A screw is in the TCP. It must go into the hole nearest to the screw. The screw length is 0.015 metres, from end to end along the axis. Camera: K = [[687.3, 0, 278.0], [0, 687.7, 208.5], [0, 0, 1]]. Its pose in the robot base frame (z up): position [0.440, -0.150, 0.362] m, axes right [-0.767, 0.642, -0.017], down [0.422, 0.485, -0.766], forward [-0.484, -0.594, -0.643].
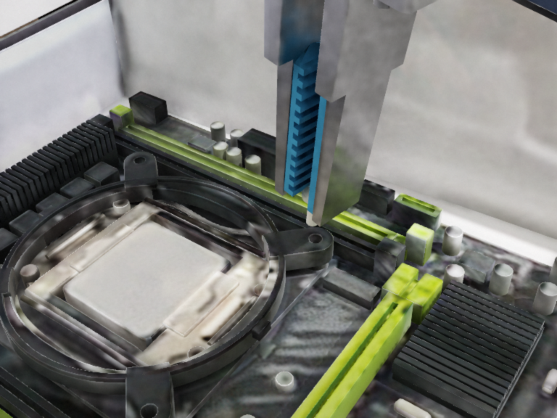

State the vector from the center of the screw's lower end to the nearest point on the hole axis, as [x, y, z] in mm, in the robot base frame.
[-0.1, 1.6, 0.0]

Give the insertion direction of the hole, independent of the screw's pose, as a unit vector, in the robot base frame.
[0.00, 0.00, -1.00]

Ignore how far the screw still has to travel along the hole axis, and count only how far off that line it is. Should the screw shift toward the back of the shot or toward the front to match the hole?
Toward the front

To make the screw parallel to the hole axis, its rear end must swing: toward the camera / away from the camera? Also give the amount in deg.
Away, 6°

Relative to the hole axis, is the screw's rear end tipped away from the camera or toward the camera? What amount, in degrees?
Toward, 6°
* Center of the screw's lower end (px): [312, 222]
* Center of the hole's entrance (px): [315, 238]
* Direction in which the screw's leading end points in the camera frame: [-0.04, 0.69, 0.73]
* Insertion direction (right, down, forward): [0.02, 0.77, 0.64]
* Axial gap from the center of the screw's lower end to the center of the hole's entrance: 5.8 mm
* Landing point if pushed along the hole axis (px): [311, 236]
